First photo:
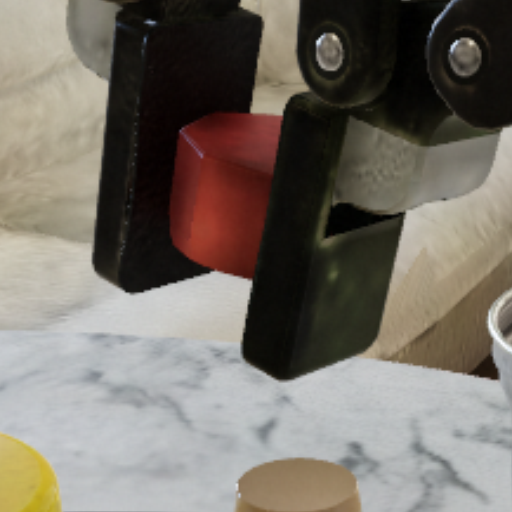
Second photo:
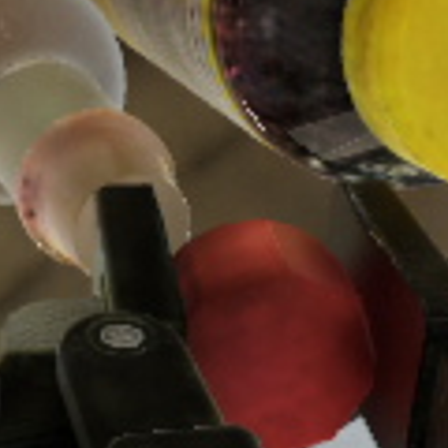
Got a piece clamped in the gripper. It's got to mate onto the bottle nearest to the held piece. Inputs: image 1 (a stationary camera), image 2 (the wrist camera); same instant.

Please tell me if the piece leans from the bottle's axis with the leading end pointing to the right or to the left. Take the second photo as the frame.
right
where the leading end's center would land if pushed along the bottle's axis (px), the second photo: (152, 211)
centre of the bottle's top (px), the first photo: (297, 484)
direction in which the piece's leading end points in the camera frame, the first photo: [-0.19, 0.83, 0.52]
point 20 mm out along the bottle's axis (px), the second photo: (175, 282)
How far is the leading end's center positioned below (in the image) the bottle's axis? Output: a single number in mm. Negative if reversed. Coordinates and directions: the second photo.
-3.1
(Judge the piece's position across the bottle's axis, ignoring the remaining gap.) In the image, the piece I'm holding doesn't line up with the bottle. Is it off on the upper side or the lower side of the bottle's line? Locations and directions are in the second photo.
upper
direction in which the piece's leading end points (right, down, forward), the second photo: [0.03, -0.45, 0.89]
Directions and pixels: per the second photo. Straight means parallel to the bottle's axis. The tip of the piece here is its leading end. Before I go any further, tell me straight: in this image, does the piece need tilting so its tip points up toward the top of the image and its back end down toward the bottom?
No
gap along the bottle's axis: 37.1 mm
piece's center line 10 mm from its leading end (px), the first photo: (269, 176)
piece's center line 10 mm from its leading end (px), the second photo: (261, 351)
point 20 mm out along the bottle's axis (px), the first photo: (293, 359)
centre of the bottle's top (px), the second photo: (132, 231)
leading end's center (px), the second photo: (245, 310)
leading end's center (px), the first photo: (258, 245)
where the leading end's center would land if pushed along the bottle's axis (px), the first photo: (268, 485)
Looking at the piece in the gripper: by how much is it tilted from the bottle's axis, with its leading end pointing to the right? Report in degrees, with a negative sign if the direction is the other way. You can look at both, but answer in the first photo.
-11
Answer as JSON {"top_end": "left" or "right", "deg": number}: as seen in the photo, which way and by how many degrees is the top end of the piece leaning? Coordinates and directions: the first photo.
{"top_end": "right", "deg": 11}
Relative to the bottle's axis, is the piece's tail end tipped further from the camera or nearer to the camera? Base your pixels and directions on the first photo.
nearer
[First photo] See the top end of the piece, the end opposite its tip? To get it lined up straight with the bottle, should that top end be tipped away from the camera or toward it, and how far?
Away from the camera, 4 degrees.
